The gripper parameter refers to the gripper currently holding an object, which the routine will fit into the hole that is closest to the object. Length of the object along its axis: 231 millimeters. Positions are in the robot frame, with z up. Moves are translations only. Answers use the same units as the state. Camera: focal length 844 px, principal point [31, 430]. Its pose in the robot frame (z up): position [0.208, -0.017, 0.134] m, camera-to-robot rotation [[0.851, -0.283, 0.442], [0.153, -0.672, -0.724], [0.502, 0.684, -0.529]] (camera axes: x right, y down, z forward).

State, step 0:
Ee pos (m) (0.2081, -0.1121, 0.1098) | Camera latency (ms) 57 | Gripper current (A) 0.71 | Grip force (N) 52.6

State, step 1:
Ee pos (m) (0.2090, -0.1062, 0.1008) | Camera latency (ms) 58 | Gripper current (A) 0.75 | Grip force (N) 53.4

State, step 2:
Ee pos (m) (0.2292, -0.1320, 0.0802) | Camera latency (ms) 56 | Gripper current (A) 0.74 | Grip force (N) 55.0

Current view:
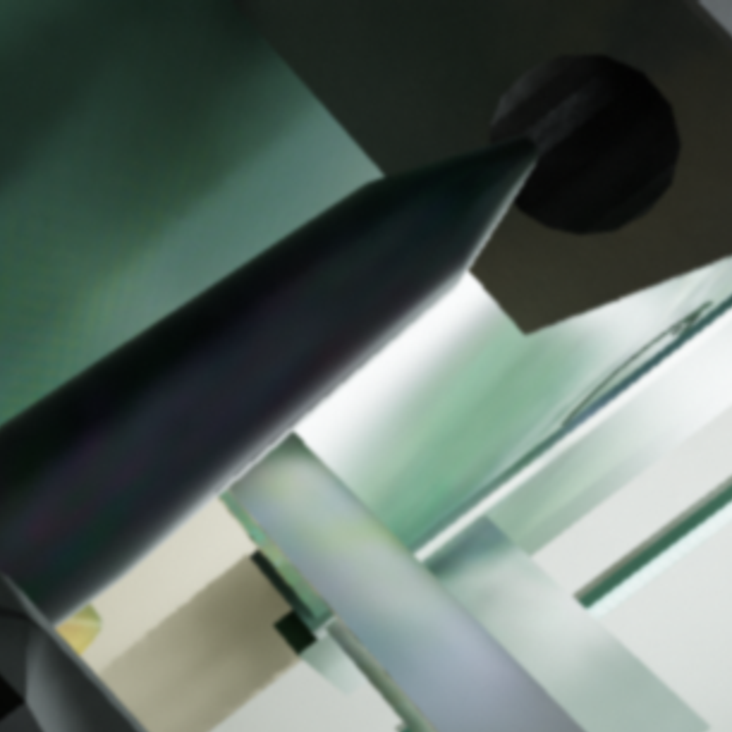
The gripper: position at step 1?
(0.2090, -0.1062, 0.1008)
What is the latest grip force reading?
55.0 N
